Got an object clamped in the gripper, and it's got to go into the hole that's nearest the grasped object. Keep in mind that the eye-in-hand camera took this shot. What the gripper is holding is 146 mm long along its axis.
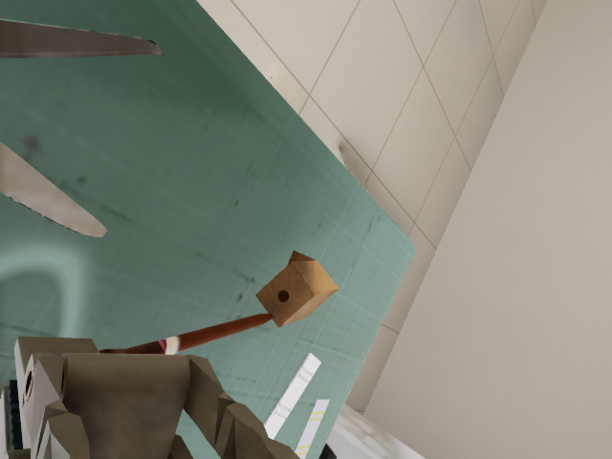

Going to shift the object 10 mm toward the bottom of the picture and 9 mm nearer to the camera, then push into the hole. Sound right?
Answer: Not yet. That move goes the wrong way. Move the object 10 mm toward the top of the picture and 9 mm nearer to the camera. Then slide it straight in.
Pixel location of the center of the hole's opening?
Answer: [283, 296]
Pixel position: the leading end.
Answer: [270, 316]
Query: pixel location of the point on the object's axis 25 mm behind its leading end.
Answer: [250, 322]
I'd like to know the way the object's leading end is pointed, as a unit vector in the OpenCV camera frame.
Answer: [0.36, 0.05, 0.93]
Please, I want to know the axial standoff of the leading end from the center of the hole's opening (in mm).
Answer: 6
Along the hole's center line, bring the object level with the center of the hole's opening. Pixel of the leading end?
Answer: [274, 315]
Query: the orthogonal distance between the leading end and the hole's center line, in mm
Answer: 13
